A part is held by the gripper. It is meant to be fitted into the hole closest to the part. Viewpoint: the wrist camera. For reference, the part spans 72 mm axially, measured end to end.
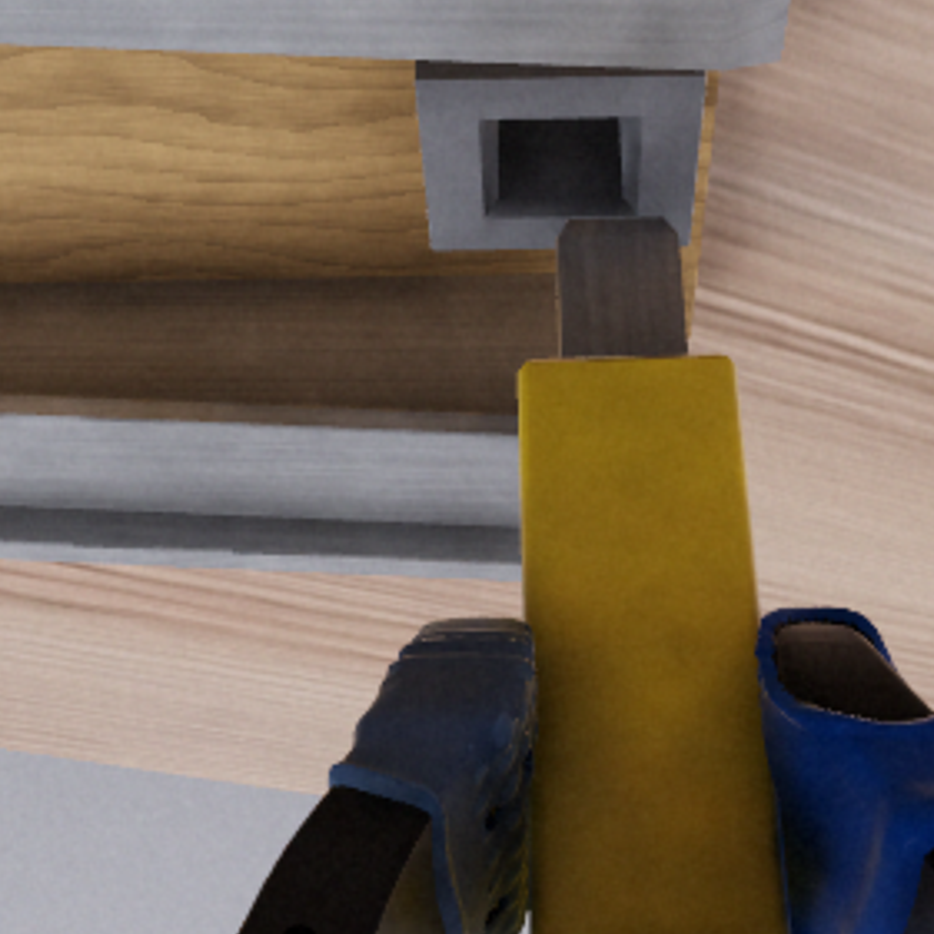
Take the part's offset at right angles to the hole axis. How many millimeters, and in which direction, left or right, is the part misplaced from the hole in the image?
5.2 mm, right
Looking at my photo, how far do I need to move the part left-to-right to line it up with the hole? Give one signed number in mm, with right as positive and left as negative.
-5.2 mm
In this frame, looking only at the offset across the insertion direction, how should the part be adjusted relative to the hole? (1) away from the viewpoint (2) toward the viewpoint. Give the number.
2
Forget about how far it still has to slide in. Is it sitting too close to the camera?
No
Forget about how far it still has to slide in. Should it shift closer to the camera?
Yes
